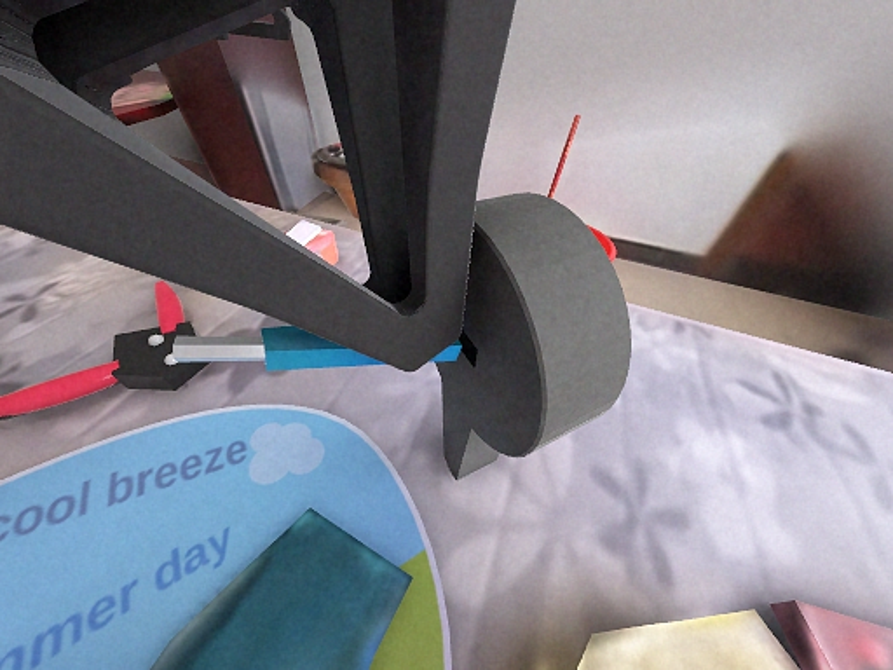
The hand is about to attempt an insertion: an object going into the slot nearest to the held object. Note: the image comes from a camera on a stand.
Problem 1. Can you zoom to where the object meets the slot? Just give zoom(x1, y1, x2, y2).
zoom(220, 160, 540, 480)
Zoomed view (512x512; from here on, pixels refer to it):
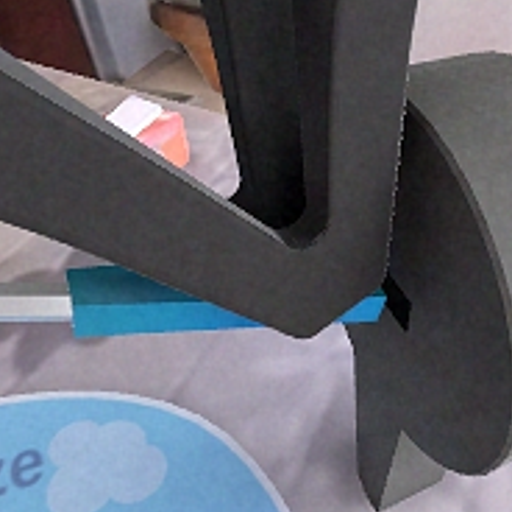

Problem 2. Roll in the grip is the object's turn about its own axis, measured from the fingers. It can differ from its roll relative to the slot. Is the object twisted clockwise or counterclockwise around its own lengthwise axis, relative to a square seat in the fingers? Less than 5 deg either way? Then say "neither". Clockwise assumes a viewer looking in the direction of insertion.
clockwise

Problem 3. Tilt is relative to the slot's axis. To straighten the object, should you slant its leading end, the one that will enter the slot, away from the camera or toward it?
toward

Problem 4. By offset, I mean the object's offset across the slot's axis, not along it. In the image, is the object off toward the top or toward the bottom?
Top

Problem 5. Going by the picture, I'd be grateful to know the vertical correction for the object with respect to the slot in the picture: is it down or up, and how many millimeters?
Down, 1.9 mm

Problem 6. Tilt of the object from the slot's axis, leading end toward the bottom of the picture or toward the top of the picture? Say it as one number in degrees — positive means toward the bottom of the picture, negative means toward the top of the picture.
+12.5

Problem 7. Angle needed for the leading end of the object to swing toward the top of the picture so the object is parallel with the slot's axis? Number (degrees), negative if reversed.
+12.5

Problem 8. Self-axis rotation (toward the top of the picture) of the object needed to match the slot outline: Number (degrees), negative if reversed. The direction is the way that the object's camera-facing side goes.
-0.9

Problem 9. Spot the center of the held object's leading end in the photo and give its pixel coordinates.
(362, 279)

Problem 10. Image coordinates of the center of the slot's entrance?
(383, 285)

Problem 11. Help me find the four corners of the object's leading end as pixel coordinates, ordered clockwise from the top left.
(349, 241), (387, 296), (377, 321), (341, 264)

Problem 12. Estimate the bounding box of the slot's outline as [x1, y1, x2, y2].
[360, 237, 411, 335]

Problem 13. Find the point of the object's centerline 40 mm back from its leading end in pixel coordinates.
(65, 300)

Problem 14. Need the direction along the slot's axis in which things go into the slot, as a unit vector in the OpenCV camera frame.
[0.89, -0.30, 0.33]

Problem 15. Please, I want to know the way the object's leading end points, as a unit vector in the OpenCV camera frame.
[0.86, -0.06, 0.50]

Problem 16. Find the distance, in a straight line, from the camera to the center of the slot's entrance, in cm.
8.1 cm

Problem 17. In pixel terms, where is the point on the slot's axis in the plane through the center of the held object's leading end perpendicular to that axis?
(365, 291)

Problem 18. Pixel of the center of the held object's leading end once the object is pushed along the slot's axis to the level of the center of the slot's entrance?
(381, 273)

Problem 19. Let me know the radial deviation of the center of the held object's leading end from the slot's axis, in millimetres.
2.0 mm
